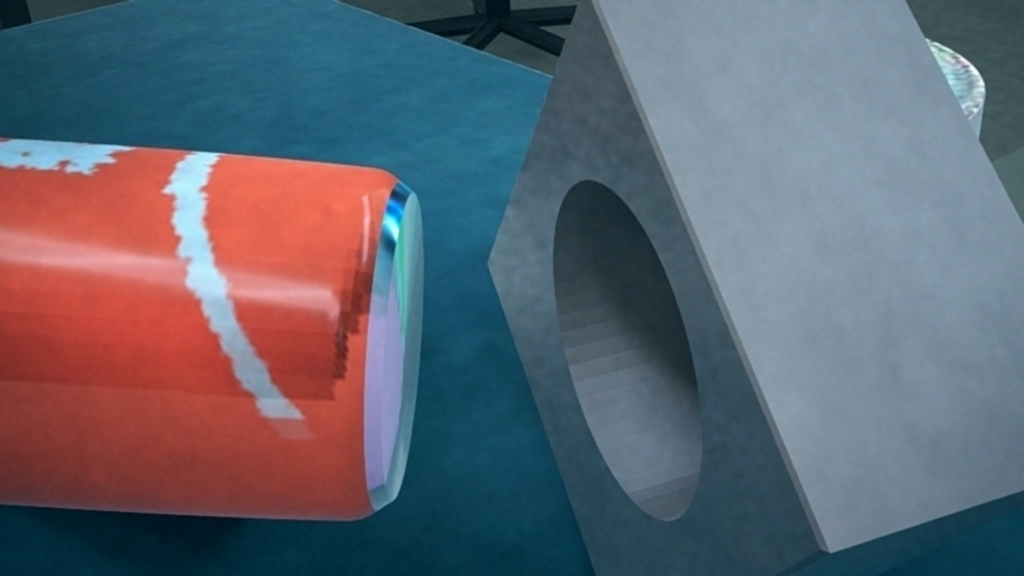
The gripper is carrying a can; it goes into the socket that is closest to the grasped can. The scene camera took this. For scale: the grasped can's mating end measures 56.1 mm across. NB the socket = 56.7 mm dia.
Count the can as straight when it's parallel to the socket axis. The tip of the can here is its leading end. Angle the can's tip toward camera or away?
away
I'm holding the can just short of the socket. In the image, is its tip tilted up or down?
Down
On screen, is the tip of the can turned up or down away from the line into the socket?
down
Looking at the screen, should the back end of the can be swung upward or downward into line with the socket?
downward
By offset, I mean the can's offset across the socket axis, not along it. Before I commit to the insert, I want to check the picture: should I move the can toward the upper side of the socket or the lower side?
Move it toward the lower side in the picture.
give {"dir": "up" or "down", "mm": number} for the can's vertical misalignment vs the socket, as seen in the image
{"dir": "up", "mm": 9.1}
